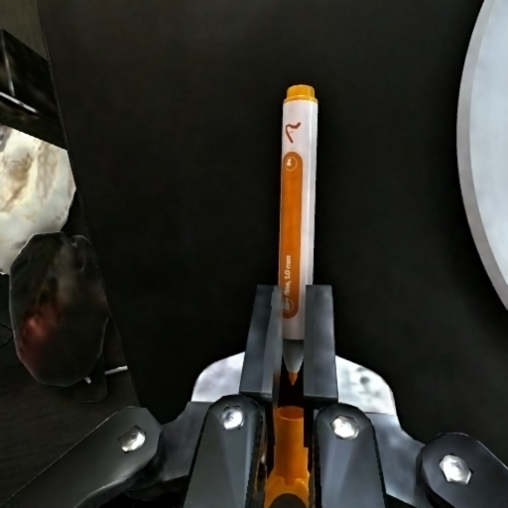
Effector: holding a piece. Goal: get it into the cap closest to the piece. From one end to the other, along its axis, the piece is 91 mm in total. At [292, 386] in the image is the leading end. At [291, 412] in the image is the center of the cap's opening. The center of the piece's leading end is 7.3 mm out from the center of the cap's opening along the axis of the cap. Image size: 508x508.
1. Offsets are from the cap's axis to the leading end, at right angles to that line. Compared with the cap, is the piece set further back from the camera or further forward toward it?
Further back

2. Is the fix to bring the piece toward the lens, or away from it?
Toward the lens, 2.3 mm.

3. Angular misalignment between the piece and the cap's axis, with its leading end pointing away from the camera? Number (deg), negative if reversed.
1.1

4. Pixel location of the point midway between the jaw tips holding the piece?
[294, 310]

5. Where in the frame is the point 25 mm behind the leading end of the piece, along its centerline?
[294, 306]

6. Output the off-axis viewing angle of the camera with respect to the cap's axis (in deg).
66.4

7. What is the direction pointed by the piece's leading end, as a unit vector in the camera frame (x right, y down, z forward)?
[-0.02, 1.00, 0.04]

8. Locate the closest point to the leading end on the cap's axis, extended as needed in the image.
[292, 389]

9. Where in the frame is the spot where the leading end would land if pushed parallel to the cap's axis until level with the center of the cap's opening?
[292, 409]
